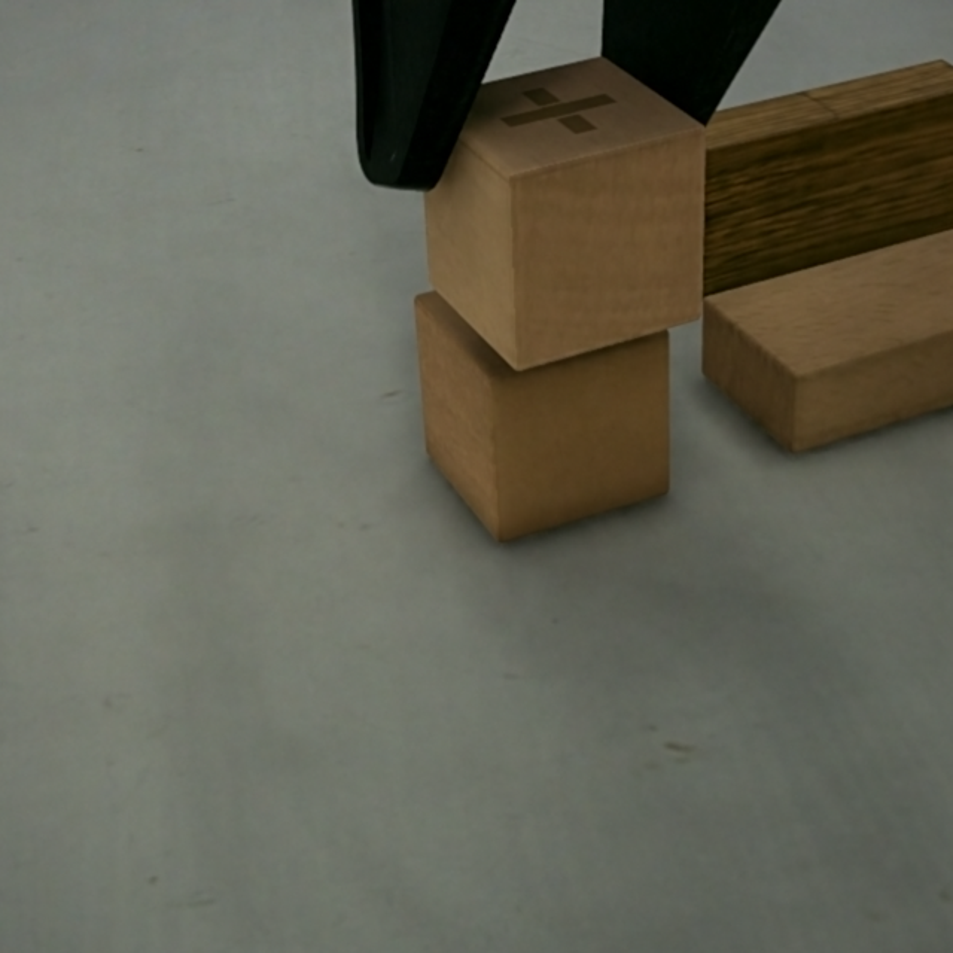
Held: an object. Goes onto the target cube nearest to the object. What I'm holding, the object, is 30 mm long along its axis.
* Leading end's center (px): [562, 302]
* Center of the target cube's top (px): [538, 311]
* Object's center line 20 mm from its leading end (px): [559, 177]
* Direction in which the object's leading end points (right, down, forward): [0.04, 0.83, 0.55]
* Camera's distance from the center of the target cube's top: 31.3 cm
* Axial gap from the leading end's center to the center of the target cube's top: 8.7 mm
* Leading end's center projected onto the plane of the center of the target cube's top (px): [564, 354]
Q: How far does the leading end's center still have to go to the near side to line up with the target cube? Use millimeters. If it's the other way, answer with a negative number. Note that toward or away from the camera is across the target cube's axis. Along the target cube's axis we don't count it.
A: -13.6
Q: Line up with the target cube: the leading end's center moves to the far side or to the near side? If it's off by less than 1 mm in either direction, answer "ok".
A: Far side
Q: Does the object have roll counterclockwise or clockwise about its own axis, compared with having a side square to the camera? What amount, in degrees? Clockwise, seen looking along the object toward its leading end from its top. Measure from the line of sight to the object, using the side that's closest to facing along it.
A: 27° counterclockwise
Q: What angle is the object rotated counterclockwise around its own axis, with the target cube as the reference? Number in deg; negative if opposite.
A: 2
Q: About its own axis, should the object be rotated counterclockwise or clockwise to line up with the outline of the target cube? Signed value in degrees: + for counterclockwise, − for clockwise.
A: -2
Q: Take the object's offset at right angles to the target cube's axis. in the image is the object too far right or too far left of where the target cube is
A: too far right
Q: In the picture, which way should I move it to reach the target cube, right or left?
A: left
